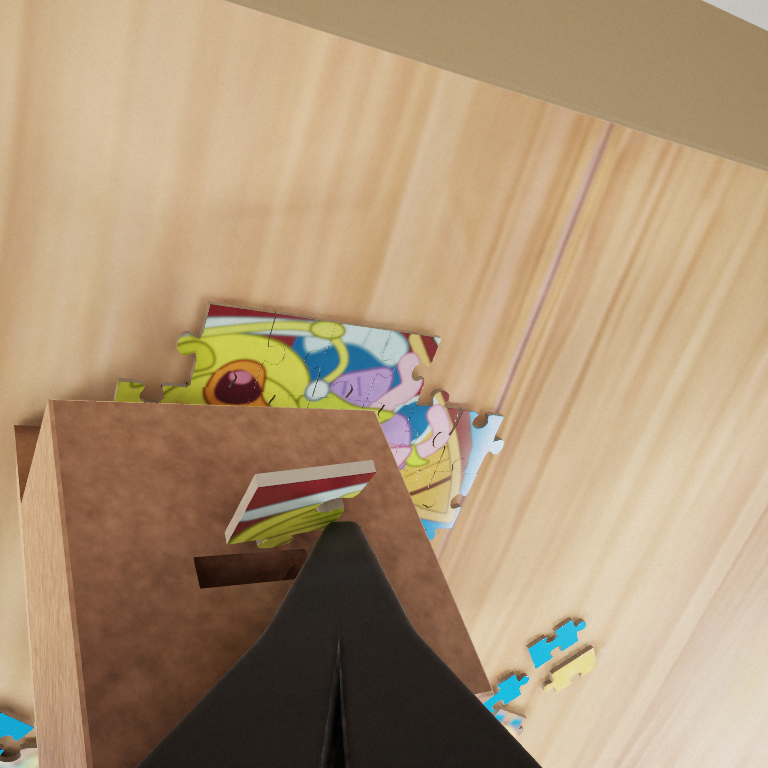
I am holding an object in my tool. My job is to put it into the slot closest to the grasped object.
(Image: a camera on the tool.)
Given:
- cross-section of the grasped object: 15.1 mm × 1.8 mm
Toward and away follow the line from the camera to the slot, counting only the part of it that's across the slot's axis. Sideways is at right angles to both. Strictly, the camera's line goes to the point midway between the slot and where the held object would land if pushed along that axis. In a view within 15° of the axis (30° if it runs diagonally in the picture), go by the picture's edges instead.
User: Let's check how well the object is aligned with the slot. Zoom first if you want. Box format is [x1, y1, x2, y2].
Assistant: [110, 360, 400, 650]
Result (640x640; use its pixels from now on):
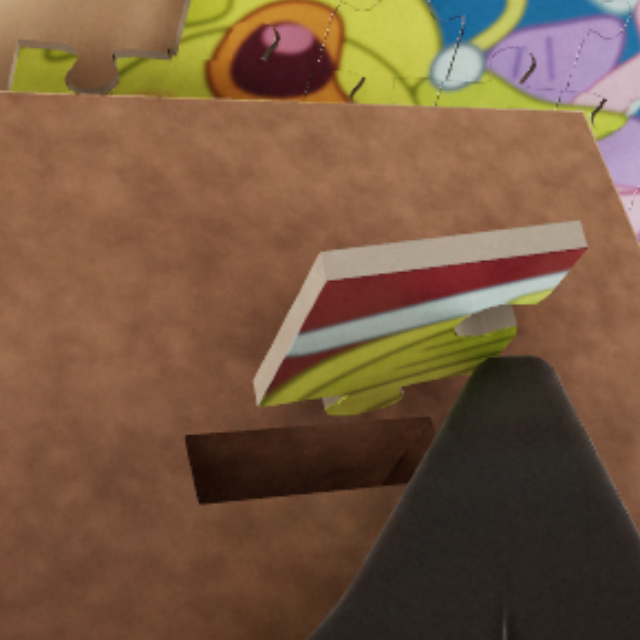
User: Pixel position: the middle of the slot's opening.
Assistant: (321, 458)
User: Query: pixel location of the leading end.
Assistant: (355, 401)
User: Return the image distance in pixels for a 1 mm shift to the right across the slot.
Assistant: 14.5
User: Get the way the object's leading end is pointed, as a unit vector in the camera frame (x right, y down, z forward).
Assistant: [-0.34, 0.49, 0.80]
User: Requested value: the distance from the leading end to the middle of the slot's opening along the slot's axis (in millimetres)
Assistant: 7.4
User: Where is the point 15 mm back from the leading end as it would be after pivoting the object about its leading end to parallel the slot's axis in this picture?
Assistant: (439, 269)
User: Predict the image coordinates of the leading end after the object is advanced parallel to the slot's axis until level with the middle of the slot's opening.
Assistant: (318, 459)
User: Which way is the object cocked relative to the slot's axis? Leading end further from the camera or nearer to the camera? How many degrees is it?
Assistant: 16 degrees further
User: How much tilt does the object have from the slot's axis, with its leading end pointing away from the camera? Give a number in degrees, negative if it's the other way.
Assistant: +16
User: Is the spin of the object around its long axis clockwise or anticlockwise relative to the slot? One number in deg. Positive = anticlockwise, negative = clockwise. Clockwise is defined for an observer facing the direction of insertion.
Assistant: +1
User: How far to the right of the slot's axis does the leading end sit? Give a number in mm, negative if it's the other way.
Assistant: -0.1
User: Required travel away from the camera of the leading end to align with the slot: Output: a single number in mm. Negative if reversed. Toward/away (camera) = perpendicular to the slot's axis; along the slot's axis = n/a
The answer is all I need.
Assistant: +0.2
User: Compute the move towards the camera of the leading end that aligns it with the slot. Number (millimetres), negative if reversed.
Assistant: -0.2
